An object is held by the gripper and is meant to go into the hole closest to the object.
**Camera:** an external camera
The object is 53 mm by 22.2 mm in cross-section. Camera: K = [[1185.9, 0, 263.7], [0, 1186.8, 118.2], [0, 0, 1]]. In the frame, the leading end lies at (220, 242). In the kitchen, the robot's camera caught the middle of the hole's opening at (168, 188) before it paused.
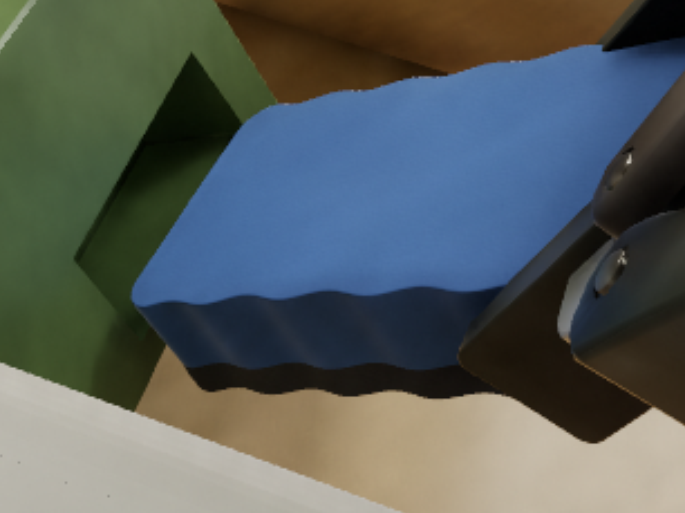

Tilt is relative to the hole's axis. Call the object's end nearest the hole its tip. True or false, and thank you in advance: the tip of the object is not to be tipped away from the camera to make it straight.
True
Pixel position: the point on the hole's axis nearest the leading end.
(214, 184)
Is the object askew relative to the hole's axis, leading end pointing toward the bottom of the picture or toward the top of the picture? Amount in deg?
1 degree down
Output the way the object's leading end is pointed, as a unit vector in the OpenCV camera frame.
[-0.74, 0.13, 0.66]
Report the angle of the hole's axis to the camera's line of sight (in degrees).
51
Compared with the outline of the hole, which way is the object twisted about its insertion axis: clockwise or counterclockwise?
It's twisted clockwise.
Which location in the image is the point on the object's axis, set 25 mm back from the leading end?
(325, 233)
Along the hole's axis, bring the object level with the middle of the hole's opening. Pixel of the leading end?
(175, 244)
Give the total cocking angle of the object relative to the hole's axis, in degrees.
8
